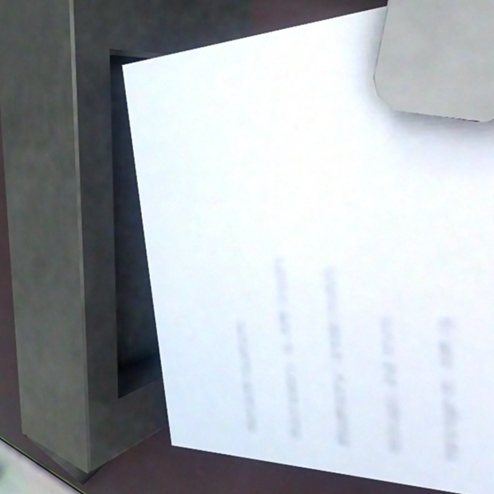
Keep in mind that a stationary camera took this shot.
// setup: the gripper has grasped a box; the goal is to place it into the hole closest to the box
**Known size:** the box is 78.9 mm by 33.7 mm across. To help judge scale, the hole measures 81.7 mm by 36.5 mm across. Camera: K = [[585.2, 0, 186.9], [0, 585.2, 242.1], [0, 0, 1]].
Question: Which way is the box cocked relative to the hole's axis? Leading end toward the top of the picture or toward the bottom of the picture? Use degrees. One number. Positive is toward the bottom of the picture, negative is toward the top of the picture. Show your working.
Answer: Leading end at (188, 248)
50 mm back along its center line: (422, 241)
If it were straight, that would be at (407, 294)
The difference has a component of 55.8 px toward the top of the picture
At about 5.57 px/mm, that's 55.8 / 5.57 = 10.0 mm
Its rear end leans asin(10.0 / 50) = 12° that way, so its leading end points toward the bottom of the picture
So: 12
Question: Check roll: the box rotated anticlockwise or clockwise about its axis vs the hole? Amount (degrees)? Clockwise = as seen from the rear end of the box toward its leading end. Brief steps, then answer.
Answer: Across its leading end, its midline runs from (167, 70) to (207, 411)
Matched to the hole, that would run from (167, 70) to (208, 411)
So it's rolled about 0°
So: 0°
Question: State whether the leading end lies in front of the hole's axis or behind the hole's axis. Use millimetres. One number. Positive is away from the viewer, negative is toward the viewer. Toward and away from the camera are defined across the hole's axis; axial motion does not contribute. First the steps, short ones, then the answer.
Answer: Leading end at (188, 248), hole at (168, 224)
Gap along the axis ≈ 13.5 mm
Pushed straight in, it lands at (146, 239)
Its miss has a component of 18.6 px toward the viewer
Scale that way ≈ 2.73 px/mm
Offset = 18.6 / 2.73 = 6.8 mm
So: -6.8
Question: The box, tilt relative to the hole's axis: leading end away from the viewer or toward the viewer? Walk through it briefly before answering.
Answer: If it were straight, the box would be seen about 51° from end-on
It's seen about 60° from end-on
Its rear end leans 60 - 51 = 9° away from the viewer, so its leading end points toward the viewer
So: toward
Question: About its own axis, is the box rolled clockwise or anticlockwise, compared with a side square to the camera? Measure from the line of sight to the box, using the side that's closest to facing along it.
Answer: anticlockwise
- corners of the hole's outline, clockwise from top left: (109, 48), (215, 58), (210, 352), (118, 399)
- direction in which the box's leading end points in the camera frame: [-0.87, 0.03, 0.50]
